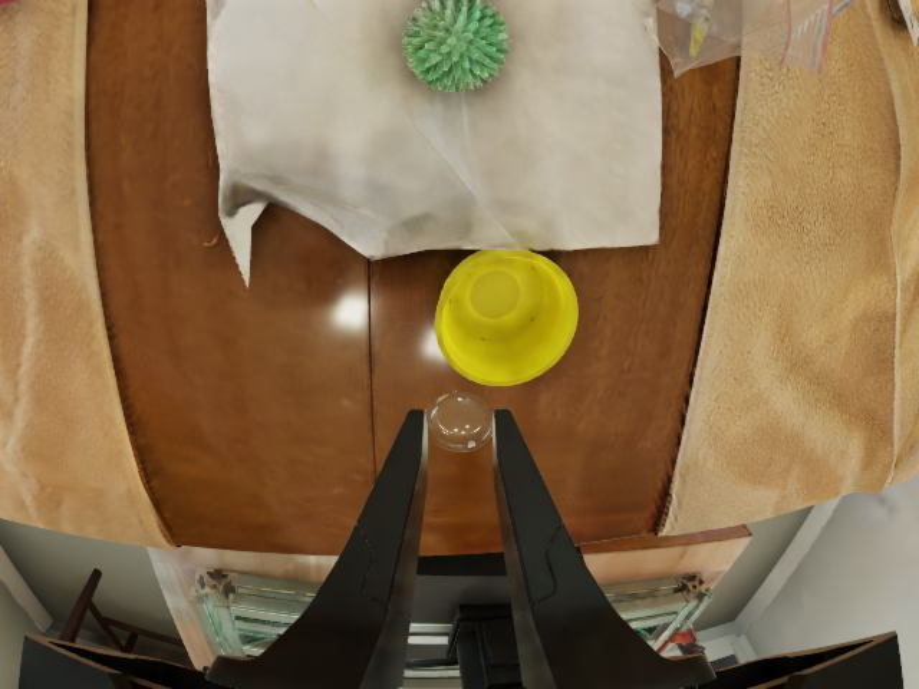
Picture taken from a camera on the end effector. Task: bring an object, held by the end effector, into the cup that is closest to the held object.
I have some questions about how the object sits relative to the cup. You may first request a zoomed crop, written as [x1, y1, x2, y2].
[230, 180, 640, 590]
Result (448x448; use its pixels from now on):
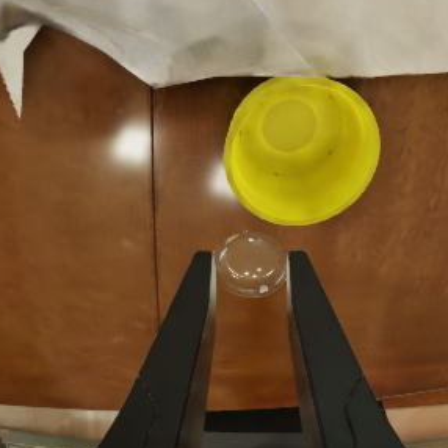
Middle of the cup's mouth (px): (304, 156)
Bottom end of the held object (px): (250, 258)
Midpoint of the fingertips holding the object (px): (246, 260)
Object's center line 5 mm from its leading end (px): (251, 270)
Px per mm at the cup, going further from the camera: 2.4
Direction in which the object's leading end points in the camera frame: [-0.05, -0.43, 0.90]
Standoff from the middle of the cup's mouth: 66 mm

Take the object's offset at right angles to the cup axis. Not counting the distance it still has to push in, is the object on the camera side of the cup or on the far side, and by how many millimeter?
On the camera side, 11 mm.

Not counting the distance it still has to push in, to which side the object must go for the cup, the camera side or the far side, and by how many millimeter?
To the far side, 11 mm.
